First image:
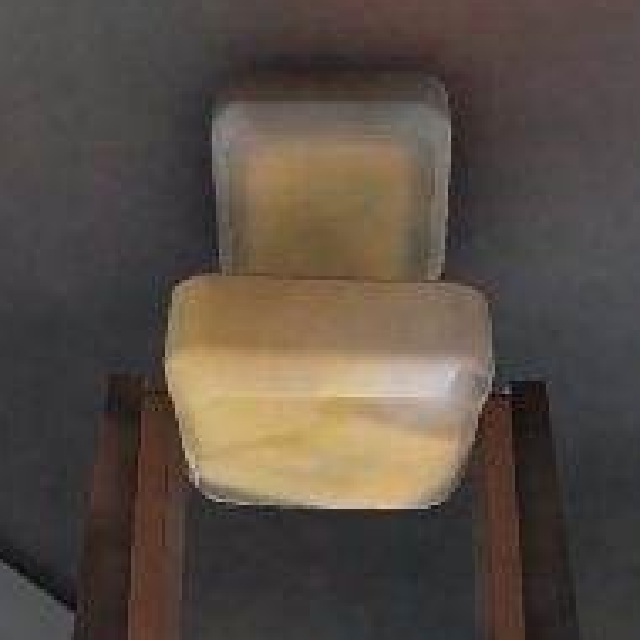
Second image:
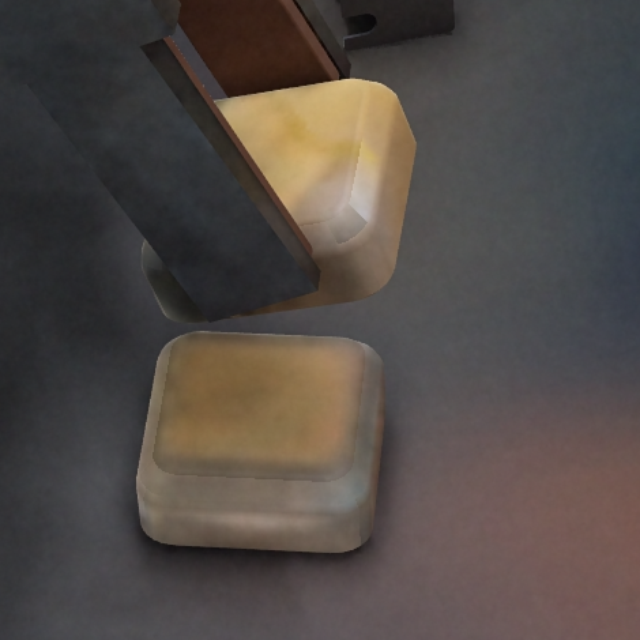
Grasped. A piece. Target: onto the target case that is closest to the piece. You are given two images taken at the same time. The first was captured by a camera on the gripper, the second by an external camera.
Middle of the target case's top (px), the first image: (331, 217)
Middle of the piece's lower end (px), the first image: (327, 354)
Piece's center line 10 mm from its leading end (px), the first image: (326, 432)
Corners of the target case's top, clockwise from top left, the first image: (220, 126), (442, 128), (431, 297), (230, 295)
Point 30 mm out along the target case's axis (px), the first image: (329, 364)
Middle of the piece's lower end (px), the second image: (292, 229)
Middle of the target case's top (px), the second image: (259, 403)
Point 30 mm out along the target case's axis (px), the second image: (247, 254)
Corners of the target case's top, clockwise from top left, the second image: (170, 325), (373, 334), (354, 485), (142, 475)
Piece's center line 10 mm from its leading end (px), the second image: (268, 177)
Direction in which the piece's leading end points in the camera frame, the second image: [0.32, 0.70, 0.63]
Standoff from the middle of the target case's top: 35.0 mm
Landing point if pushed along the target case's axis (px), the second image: (303, 404)
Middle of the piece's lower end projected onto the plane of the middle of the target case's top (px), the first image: (330, 180)

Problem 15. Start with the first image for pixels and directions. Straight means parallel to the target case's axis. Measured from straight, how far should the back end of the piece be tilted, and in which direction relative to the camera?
16°, toward the camera

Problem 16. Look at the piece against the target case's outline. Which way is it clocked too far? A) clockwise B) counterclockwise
A

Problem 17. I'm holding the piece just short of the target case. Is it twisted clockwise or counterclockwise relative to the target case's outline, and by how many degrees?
Clockwise, 2 degrees.

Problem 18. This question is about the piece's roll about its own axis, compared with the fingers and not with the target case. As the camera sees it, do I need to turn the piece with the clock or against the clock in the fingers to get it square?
against

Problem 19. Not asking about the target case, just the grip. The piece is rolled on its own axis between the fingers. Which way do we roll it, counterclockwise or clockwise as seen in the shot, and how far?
Counterclockwise, 2°

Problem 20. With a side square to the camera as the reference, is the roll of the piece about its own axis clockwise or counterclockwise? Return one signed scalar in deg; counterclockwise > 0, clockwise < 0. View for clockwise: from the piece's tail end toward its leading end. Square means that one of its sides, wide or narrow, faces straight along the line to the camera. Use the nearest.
-1

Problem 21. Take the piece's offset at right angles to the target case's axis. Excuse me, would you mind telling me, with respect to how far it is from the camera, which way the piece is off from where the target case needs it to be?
Too near the camera

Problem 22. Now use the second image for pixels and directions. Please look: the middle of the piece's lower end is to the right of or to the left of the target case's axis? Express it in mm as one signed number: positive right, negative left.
6.3

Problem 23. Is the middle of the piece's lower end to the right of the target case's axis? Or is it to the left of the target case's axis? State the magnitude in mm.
Right, 6.3 mm
